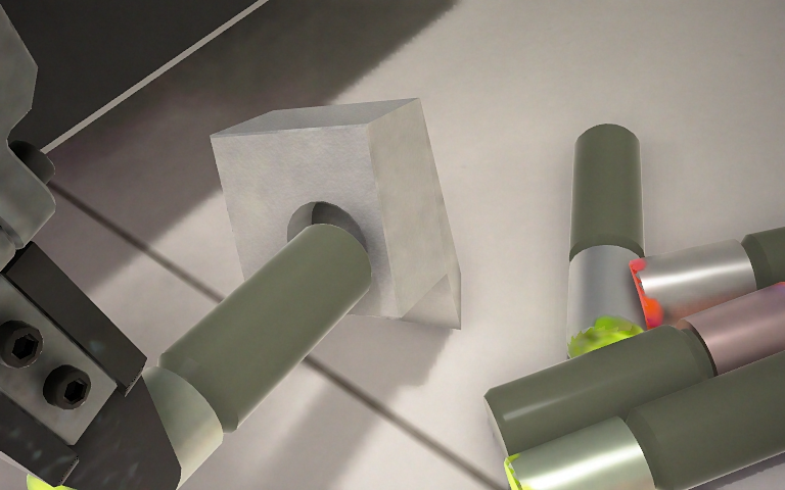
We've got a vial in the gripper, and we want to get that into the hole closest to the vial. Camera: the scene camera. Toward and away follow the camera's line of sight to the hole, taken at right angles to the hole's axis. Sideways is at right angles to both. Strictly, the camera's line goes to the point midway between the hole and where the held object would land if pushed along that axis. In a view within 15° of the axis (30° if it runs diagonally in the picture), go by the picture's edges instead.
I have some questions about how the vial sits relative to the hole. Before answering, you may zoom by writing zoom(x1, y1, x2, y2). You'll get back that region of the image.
zoom(110, 90, 510, 490)
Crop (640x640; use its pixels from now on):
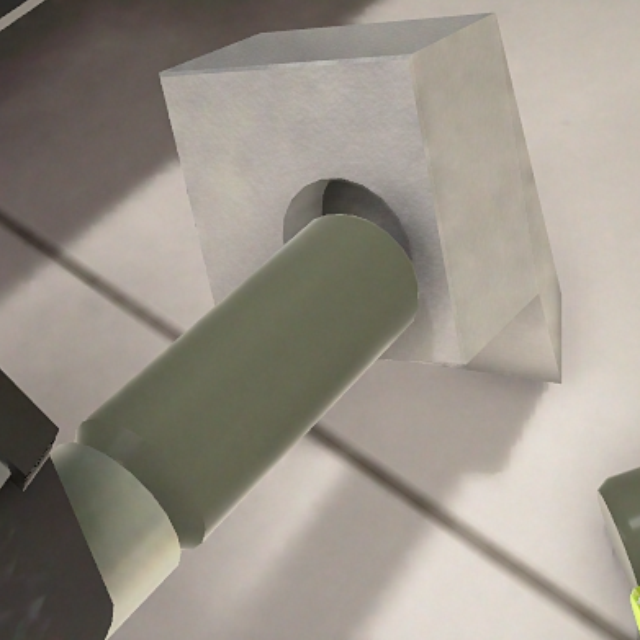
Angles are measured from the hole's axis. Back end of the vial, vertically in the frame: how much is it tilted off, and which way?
6.1°, down
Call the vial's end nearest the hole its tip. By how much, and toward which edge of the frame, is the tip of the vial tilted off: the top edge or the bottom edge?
6.1° toward the top edge
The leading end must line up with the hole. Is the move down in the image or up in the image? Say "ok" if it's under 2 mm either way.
up
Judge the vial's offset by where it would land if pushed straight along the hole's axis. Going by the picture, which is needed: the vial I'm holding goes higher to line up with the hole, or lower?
higher
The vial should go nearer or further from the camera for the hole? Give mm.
Further, 4 mm.
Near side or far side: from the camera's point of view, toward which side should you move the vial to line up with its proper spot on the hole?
Far side
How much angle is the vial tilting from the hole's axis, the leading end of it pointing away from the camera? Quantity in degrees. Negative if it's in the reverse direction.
-13.7
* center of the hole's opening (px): (346, 249)
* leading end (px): (366, 267)
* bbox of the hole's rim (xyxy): [282, 178, 412, 318]
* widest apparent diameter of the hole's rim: 149 px
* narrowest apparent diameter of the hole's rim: 117 px
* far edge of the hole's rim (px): (299, 283)
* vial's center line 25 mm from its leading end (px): (255, 374)
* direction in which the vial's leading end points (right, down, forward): [0.53, -0.54, 0.66]
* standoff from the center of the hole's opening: 4 mm
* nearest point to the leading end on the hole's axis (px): (333, 258)
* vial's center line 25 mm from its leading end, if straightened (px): (267, 340)
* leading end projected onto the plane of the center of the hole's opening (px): (379, 258)
